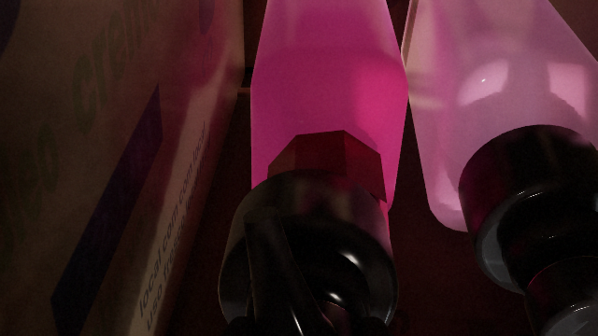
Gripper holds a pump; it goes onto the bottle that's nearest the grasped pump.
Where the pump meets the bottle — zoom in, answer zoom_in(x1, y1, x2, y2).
zoom_in(190, 76, 450, 336)
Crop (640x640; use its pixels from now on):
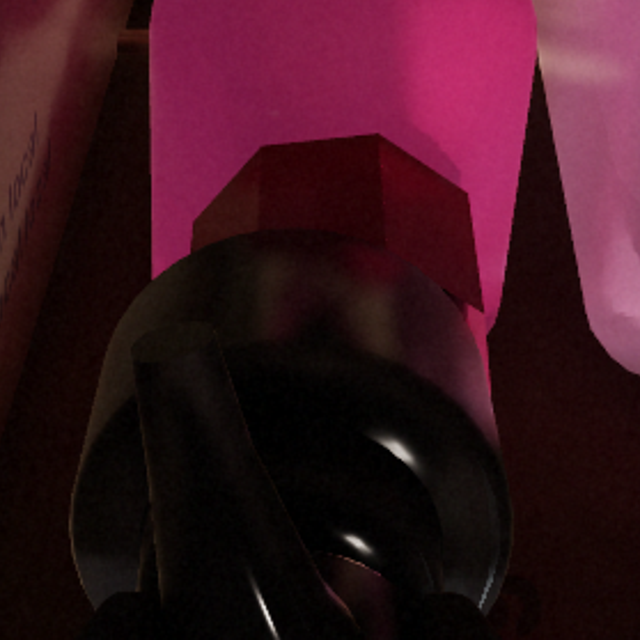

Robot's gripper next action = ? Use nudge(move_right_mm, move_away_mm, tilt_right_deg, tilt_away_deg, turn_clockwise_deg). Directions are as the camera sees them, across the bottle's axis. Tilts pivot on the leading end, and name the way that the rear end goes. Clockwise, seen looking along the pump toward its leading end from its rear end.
nudge(4.2, -0.1, 0, 12, 0)

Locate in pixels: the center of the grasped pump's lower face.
(292, 405)

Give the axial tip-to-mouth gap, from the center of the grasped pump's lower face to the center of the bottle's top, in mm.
3.9

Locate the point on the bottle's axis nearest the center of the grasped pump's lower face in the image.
(338, 404)

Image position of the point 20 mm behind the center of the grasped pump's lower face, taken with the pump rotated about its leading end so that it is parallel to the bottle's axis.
(289, 571)

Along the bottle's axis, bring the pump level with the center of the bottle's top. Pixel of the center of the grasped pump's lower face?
(293, 377)

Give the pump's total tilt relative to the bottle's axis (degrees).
12
